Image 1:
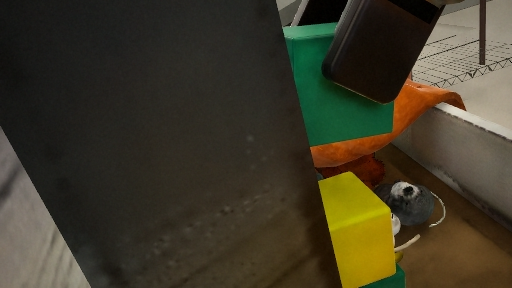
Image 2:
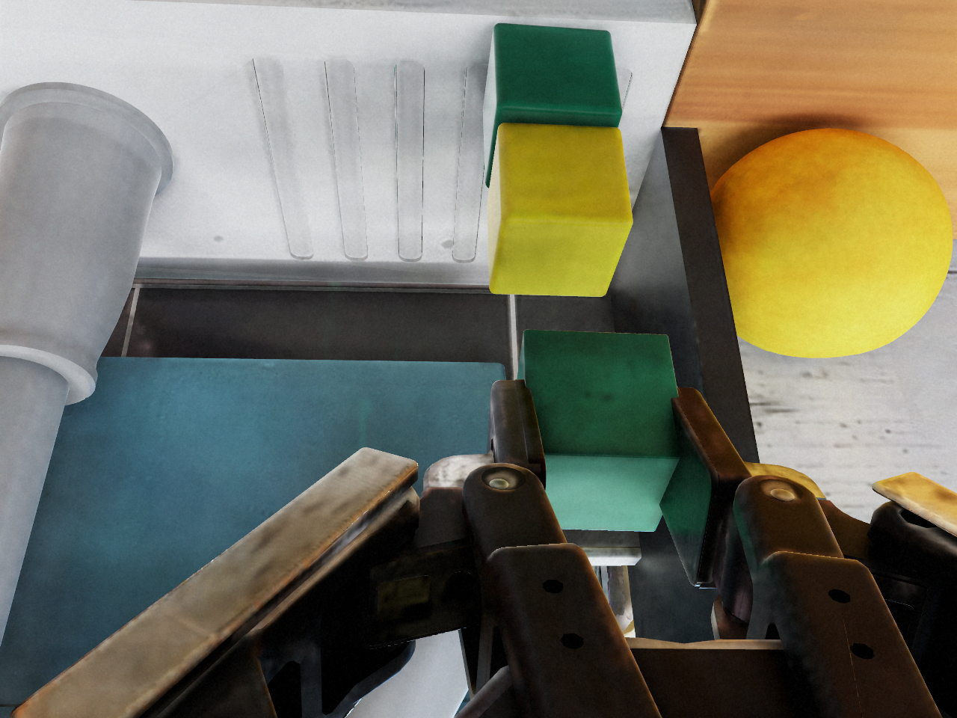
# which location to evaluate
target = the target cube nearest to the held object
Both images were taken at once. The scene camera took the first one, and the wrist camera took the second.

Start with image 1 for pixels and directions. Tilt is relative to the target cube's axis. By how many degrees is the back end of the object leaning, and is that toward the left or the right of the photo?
8°, toward the right.
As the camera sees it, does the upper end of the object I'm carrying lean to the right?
Yes
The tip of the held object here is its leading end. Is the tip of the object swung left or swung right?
It's swung left.
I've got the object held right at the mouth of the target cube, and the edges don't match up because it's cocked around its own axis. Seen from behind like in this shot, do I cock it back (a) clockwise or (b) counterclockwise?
a
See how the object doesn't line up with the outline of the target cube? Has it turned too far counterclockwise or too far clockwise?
counterclockwise
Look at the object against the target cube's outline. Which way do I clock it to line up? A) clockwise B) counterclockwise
A
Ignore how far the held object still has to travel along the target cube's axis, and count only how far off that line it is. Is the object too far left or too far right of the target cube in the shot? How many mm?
Right, 2.0 mm
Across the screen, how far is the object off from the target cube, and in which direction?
2.0 mm to the right
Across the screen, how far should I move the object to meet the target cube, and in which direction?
2.0 mm to the left
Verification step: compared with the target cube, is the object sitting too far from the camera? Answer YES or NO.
NO
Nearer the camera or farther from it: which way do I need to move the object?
Farther from it.
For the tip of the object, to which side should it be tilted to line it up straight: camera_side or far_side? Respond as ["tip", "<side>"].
["tip", "far_side"]
